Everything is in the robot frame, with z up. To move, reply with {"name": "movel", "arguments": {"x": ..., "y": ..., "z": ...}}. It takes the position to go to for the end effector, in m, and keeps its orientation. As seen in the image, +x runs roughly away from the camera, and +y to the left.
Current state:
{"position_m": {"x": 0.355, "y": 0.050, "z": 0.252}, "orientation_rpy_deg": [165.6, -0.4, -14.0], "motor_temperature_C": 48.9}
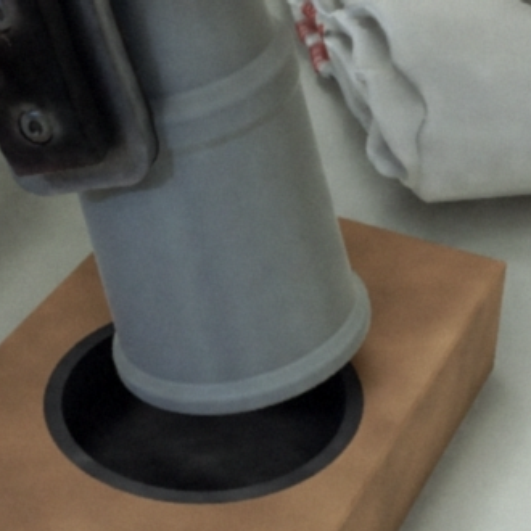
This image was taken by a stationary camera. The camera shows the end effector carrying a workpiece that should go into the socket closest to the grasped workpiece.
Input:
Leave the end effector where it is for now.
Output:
{"name": "movel", "arguments": {"x": 0.355, "y": 0.050, "z": 0.252}}
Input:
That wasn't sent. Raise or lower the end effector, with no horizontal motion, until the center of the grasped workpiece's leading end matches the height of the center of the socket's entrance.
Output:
{"name": "movel", "arguments": {"x": 0.355, "y": 0.050, "z": 0.246}}
